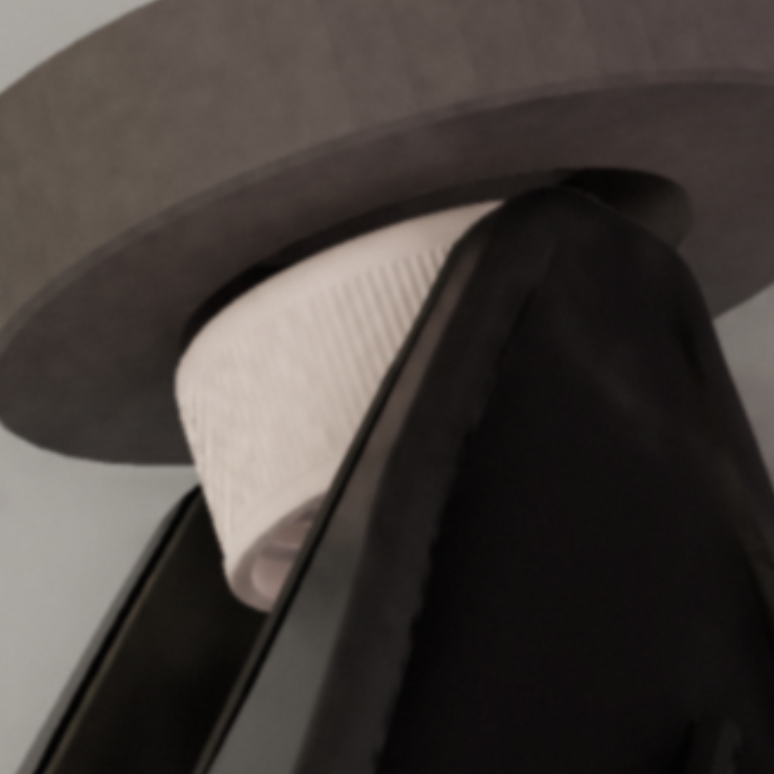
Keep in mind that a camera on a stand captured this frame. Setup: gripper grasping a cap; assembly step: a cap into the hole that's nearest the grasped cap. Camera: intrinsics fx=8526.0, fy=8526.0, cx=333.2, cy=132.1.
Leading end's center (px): (401, 297)
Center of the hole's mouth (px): (437, 281)
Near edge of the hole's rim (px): (413, 196)
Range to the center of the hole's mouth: 51.4 cm
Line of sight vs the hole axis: 72°
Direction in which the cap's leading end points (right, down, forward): [-0.30, -0.89, 0.34]
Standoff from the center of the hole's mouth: 1.9 mm
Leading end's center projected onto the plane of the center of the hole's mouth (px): (392, 269)

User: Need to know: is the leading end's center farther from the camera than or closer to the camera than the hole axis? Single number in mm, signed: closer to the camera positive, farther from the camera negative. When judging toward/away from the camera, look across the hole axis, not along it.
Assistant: 4.5

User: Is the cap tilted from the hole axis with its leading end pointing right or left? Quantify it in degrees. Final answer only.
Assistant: Left, 2°

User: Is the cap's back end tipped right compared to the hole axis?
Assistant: Yes

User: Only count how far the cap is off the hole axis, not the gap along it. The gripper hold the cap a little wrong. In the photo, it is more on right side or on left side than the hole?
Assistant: Left side

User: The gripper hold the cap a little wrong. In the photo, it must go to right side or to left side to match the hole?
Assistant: Right side
